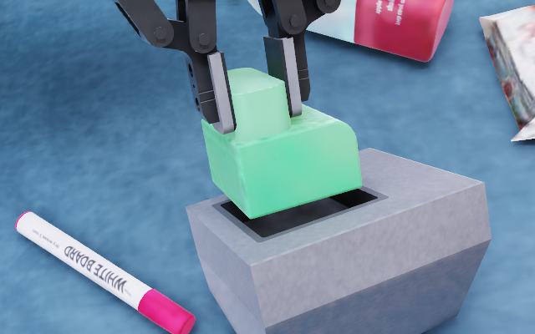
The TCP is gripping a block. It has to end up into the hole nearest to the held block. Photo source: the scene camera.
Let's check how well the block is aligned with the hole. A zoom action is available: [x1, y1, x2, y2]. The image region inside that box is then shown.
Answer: [160, 14, 480, 334]
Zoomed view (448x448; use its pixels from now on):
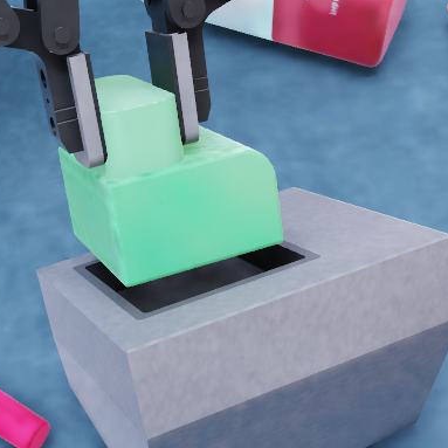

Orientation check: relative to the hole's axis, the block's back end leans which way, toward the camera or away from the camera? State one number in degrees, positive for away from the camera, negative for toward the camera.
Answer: -3

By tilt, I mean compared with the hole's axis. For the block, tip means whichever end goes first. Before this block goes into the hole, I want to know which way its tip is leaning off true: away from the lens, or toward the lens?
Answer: Away from the lens

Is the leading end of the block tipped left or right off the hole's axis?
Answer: left

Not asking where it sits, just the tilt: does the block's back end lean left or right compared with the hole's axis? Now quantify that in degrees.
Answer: right, 3°

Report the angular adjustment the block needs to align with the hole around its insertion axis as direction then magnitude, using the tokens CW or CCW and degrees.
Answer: CCW 2

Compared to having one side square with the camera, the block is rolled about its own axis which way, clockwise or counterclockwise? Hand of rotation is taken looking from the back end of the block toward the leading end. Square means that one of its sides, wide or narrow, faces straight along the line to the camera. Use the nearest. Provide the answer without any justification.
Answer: counterclockwise

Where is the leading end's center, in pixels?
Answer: (173, 239)

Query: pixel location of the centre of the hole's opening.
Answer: (188, 262)

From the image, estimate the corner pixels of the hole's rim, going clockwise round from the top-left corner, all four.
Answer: (83, 267), (224, 221), (307, 257), (144, 314)

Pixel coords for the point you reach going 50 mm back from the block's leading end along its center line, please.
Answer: (153, 109)

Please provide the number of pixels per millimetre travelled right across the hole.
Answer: 2.7

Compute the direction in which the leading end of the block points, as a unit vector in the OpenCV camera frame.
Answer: [0.15, 0.93, 0.32]

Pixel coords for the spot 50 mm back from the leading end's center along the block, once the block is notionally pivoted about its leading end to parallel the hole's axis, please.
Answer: (145, 108)

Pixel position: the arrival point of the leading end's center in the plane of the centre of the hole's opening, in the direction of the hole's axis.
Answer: (178, 262)

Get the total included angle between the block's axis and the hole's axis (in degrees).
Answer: 5°
